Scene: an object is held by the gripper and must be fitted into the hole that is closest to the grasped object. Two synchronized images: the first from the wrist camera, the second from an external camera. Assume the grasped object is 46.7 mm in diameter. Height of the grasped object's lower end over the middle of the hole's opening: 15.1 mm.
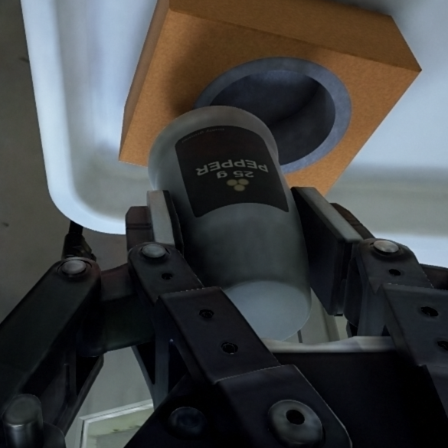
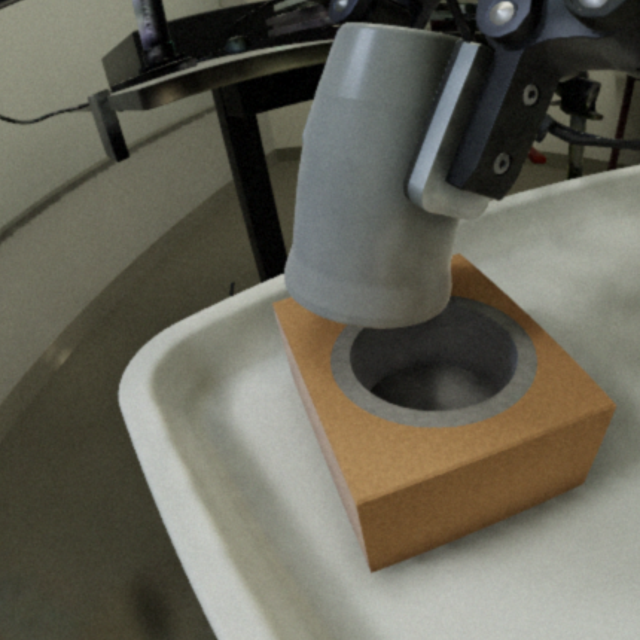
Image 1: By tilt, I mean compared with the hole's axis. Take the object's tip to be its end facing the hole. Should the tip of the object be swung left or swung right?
It should be swung right.
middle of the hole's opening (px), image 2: (434, 350)
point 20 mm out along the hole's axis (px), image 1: (275, 160)
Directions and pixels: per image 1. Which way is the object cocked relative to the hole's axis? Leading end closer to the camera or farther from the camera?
farther
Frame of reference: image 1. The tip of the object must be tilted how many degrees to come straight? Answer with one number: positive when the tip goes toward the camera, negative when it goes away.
+9°
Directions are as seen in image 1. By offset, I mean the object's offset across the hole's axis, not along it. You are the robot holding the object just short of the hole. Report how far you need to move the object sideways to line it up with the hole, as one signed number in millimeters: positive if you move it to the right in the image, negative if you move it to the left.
+21.9 mm
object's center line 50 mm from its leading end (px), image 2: (391, 108)
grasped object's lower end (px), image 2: (367, 282)
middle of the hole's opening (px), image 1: (268, 123)
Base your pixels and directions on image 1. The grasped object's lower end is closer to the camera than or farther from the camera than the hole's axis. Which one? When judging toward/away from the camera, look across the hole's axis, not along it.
farther
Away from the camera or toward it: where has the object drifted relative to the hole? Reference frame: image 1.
Away from it
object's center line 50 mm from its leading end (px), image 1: (239, 259)
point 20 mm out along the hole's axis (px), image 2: (433, 289)
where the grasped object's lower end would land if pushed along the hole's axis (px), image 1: (209, 133)
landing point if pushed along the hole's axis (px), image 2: (372, 325)
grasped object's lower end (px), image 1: (211, 161)
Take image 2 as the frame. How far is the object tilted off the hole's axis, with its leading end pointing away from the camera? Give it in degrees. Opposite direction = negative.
-1
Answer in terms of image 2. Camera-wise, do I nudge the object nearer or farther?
nearer
